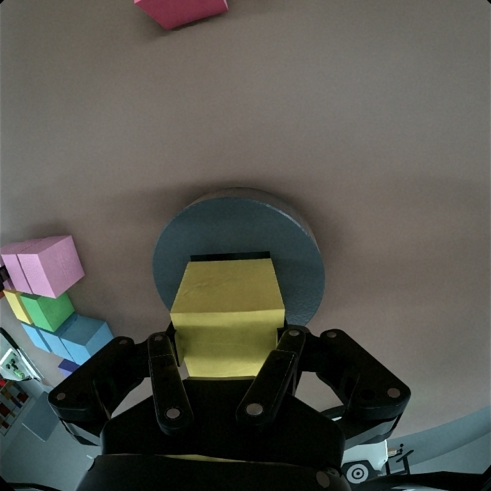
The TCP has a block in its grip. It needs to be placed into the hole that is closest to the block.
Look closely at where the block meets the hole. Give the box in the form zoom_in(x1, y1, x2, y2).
zoom_in(160, 190, 340, 370)
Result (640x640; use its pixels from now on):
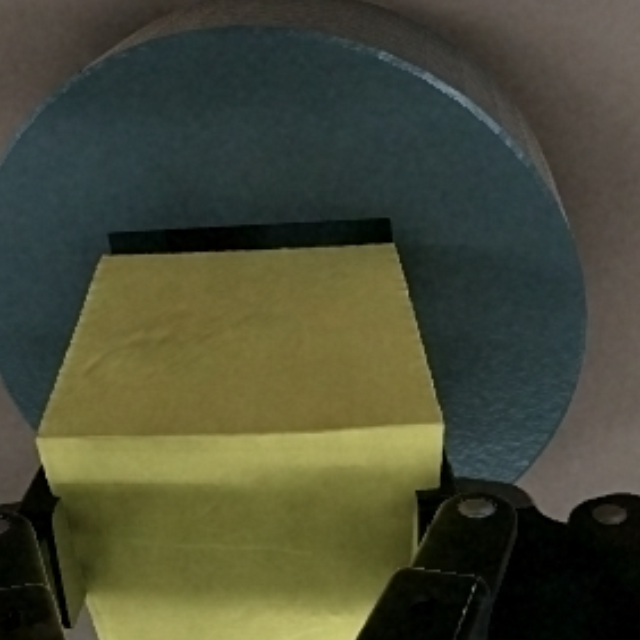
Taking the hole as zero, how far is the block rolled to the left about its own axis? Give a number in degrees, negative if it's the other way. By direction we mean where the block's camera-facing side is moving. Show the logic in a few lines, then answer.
Across its leading end, its midline runs from (120, 369) to (393, 359)
Matched to the hole, that would run from (122, 378) to (393, 350)
So it's rolled about 5° to the right
Answer: -5
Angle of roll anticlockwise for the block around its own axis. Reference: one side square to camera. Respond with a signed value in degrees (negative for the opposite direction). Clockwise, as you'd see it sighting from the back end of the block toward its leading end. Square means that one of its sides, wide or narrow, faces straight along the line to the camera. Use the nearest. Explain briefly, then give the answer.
Across its leading end, its midline runs from (120, 369) to (393, 359)
Square to the camera, that would run from (118, 358) to (392, 370)
So it's rolled about 6° anticlockwise
Answer: 6
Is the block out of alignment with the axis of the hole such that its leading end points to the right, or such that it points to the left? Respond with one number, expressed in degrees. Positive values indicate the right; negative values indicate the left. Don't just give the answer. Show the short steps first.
Leading end at (255, 366)
50 mm back along its center line: (250, 528)
If it were straight, that would be at (204, 524)
The difference has a component of 44.4 px to the right
At about 5.64 px/mm, that's 44.4 / 5.64 = 7.9 mm
Its back end leans asin(7.9 / 50) = 9° that way, so its leading end points to the left
Answer: -9
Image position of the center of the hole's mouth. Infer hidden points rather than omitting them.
(262, 345)
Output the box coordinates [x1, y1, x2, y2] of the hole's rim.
[105, 217, 407, 446]
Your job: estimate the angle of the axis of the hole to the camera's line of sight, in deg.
36°
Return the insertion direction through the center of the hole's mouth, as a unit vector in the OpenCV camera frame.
[0.13, -0.40, 0.91]
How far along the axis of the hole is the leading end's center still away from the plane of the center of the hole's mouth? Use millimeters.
8.3 mm
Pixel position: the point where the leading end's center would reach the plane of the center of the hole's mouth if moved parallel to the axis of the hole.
(262, 345)
